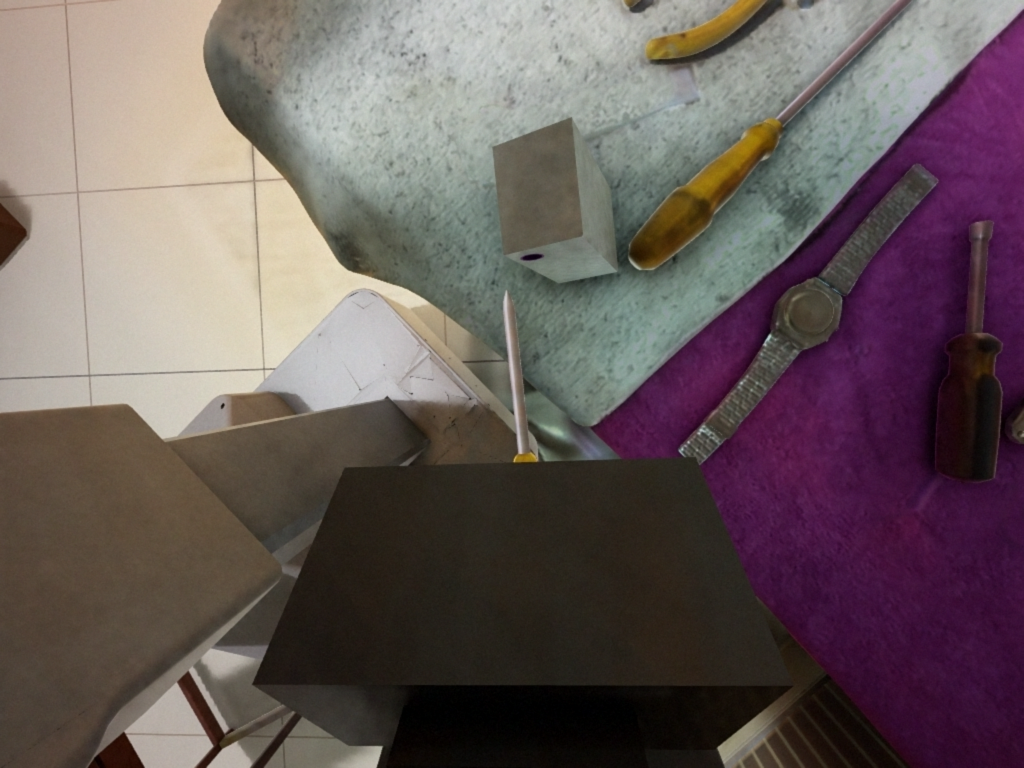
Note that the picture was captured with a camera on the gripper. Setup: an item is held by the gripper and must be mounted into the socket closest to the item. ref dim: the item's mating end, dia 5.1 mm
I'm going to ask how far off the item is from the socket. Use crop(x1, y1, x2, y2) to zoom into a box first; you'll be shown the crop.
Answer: crop(460, 240, 580, 360)
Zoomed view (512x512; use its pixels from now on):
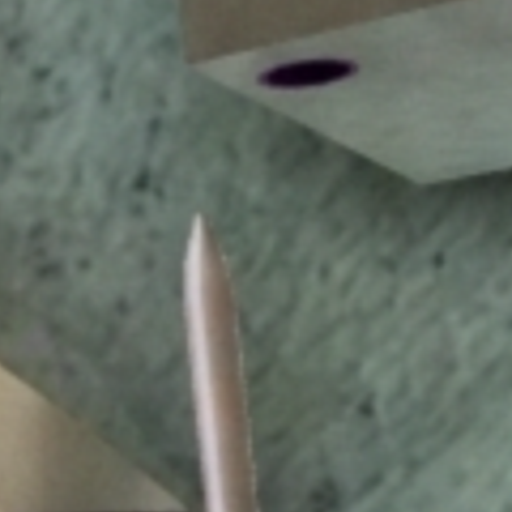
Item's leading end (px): [200, 214]
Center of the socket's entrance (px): [307, 73]
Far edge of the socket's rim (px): [307, 85]
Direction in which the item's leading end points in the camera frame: [-0.10, -0.99, 0.08]
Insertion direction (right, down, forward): [-0.10, -0.99, -0.02]
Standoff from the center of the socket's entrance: 13.1 mm
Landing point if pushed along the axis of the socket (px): [187, 84]
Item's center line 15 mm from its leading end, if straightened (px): [215, 362]
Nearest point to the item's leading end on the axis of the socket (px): [320, 203]
